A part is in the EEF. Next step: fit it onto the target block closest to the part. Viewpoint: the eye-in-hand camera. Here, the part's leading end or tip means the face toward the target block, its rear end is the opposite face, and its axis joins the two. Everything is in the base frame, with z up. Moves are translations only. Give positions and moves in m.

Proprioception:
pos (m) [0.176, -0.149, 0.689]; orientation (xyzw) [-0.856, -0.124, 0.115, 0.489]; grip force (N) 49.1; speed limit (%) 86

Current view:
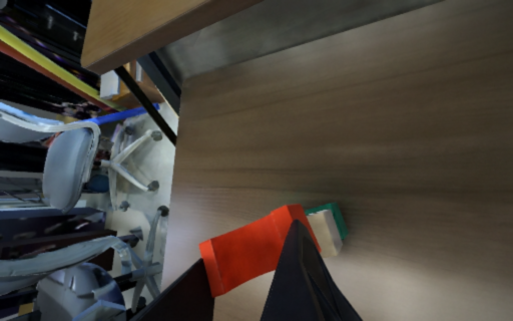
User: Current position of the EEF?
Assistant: [0.176, -0.149, 0.689]
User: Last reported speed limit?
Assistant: 86%
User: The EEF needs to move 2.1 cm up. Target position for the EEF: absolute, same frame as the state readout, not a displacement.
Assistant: [0.176, -0.149, 0.710]
